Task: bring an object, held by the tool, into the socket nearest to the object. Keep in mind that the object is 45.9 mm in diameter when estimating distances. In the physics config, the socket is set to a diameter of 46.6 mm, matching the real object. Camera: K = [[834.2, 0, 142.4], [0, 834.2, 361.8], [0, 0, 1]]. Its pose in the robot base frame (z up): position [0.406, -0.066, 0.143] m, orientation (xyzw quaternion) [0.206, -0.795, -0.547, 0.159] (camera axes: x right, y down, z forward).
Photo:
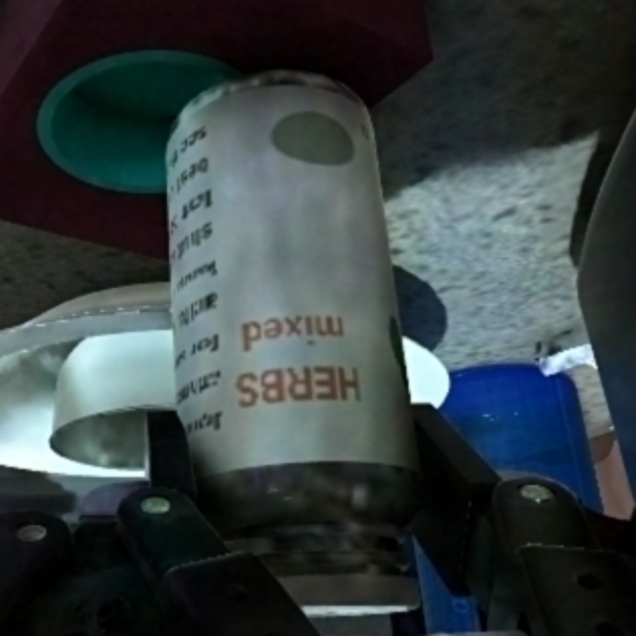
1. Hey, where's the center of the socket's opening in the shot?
(152, 130)

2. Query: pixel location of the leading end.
(266, 128)

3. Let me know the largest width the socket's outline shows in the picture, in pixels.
203

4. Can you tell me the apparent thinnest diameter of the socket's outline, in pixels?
124

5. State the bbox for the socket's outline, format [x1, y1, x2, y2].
[51, 61, 254, 186]

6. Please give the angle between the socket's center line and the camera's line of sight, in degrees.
54.0

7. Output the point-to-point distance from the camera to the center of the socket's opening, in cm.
20.0 cm

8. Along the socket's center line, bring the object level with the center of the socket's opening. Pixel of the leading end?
(265, 121)

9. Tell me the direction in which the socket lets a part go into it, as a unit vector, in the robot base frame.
[0.00, 0.00, -1.00]

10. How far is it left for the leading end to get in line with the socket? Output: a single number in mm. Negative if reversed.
26

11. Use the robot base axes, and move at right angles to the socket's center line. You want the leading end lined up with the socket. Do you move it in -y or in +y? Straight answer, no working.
+y

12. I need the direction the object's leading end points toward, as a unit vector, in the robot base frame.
[0.00, -0.01, -1.00]
